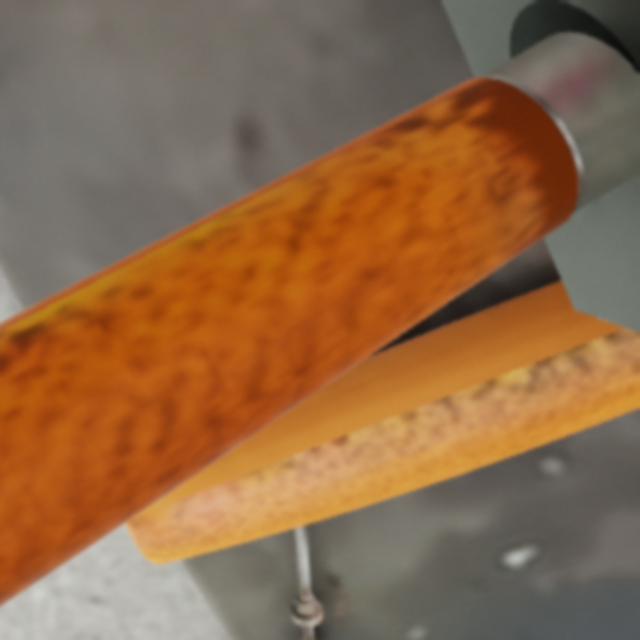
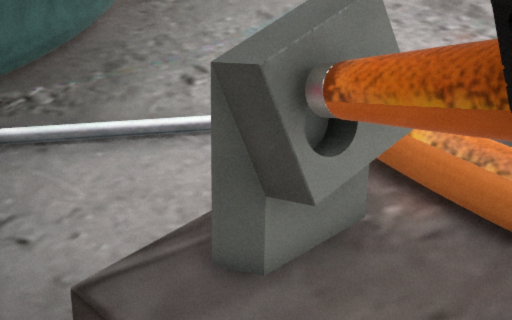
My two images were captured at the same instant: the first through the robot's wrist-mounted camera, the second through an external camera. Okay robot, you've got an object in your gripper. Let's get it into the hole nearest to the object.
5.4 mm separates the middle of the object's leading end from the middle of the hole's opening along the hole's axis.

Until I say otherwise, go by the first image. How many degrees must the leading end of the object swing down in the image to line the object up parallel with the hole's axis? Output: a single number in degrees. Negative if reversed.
0
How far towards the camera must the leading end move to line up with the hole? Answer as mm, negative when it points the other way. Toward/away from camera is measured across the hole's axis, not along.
-13
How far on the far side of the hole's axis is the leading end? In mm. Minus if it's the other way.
-13
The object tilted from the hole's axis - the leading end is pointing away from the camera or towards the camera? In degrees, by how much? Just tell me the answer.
5 deg away
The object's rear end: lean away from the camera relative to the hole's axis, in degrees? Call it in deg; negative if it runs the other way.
-5
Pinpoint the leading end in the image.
(603, 99)
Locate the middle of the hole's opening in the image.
(579, 90)
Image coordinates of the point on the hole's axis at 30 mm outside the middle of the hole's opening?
(353, 225)
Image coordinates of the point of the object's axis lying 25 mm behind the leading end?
(398, 220)
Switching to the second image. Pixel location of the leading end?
(323, 90)
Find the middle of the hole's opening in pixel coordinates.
(331, 120)
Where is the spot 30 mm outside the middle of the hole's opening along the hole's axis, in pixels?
(396, 127)
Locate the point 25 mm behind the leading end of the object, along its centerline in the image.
(375, 90)
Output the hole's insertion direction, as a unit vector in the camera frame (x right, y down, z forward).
[-0.61, -0.10, 0.78]
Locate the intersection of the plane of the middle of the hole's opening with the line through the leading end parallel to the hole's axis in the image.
(312, 89)
